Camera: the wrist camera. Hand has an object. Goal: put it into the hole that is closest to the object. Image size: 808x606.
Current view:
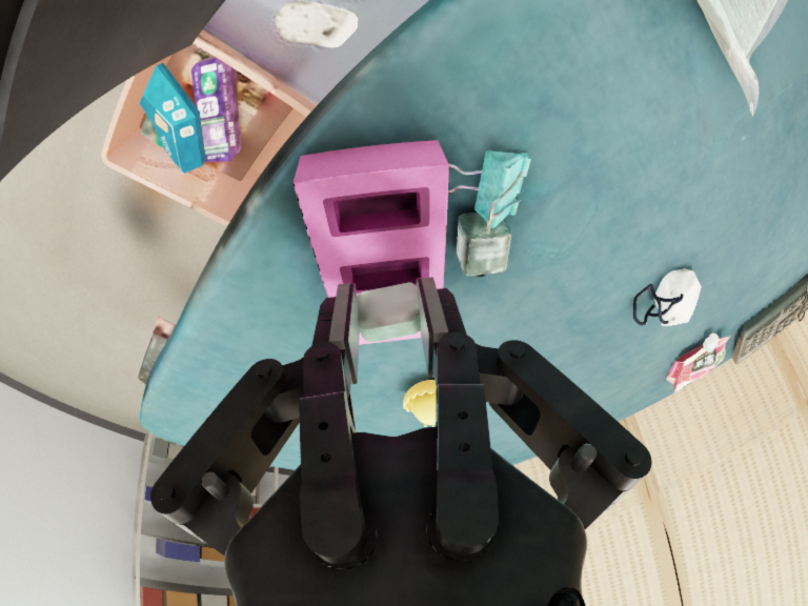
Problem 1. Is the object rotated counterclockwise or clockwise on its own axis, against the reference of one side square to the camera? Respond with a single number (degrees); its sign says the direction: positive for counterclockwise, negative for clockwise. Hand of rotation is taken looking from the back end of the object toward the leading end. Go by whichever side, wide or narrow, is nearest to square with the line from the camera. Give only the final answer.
9
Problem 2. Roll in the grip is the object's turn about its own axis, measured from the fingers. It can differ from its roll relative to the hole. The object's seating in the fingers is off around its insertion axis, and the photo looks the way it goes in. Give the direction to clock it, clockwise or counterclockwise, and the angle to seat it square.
clockwise, 9°
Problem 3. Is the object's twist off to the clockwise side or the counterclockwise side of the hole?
counterclockwise
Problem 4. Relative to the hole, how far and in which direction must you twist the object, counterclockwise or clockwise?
Twist it 8° clockwise.
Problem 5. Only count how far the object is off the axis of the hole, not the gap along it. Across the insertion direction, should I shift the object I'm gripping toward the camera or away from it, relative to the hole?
I should shift it toward the camera.
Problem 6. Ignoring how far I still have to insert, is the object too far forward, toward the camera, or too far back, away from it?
It's too far back.
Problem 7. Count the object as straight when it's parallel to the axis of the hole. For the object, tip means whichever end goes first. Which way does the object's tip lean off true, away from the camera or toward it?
Away
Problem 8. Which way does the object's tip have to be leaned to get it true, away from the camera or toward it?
Toward
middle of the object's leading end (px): (387, 294)
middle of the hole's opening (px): (385, 276)
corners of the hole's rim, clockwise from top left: (347, 268), (421, 260), (421, 283), (353, 291)
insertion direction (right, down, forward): [-0.11, -0.77, 0.62]
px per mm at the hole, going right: 2.2
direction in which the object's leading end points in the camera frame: [-0.10, -0.75, 0.66]
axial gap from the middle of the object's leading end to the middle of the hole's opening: 8.3 mm
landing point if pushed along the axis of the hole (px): (386, 280)
